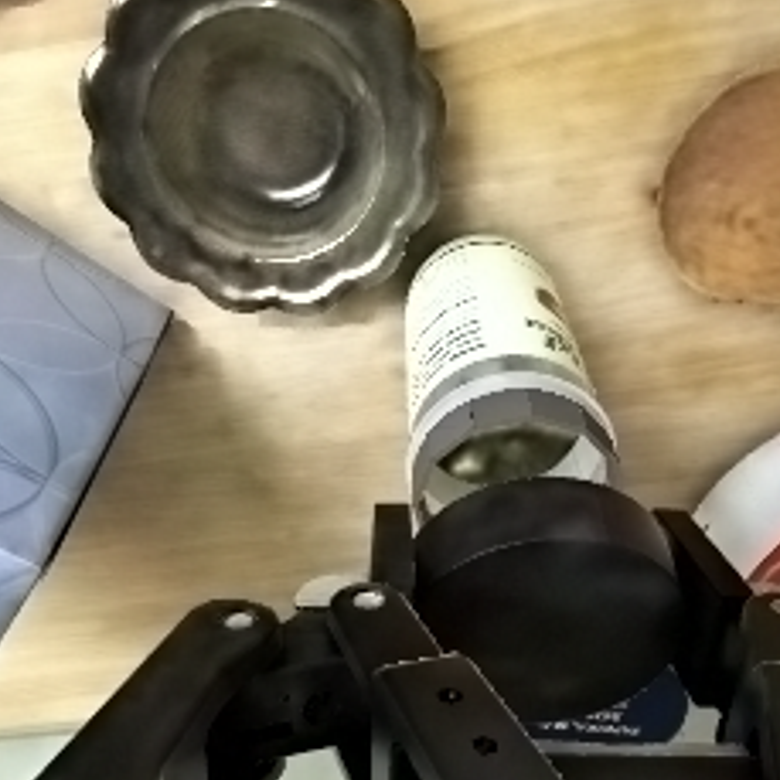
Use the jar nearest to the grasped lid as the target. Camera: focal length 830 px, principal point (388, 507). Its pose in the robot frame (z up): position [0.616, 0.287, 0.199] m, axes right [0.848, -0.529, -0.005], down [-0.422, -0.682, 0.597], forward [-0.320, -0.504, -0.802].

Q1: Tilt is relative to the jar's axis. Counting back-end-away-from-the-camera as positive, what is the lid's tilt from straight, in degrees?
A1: 4 degrees
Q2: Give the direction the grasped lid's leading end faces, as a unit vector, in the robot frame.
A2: [0.04, 0.07, -1.00]
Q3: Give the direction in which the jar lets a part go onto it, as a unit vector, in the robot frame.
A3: [0.00, 0.00, -1.00]
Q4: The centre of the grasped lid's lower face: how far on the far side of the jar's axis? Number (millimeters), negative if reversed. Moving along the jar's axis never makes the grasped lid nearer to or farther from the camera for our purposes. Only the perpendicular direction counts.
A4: 0
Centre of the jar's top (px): (518, 506)
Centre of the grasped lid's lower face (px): (532, 579)
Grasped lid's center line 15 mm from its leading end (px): (542, 640)
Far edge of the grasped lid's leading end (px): (548, 661)
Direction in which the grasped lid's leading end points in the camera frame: [0.00, -0.66, 0.75]
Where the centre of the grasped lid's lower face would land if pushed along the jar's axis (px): (517, 506)
